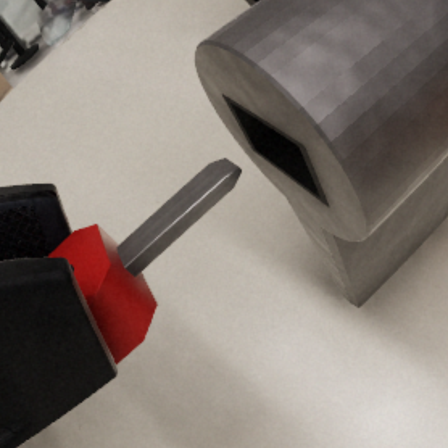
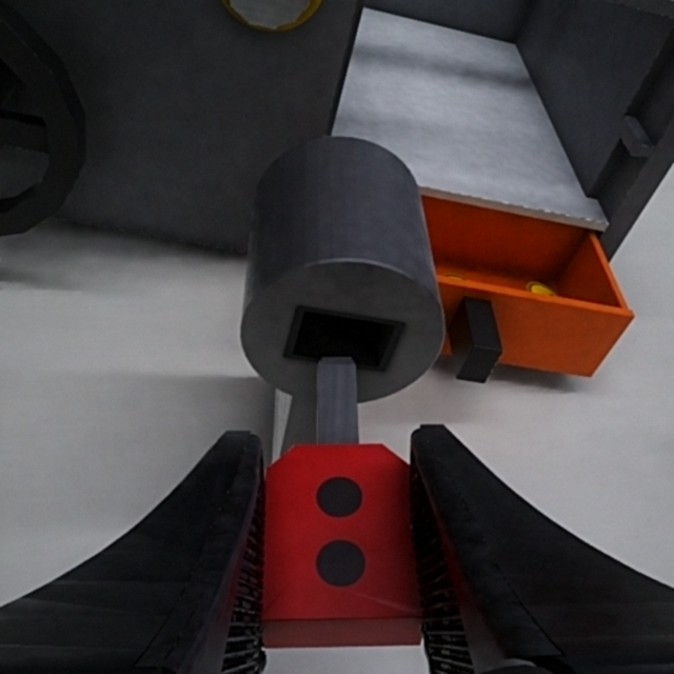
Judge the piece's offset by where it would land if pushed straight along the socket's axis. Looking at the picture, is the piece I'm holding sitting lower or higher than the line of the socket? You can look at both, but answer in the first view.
higher
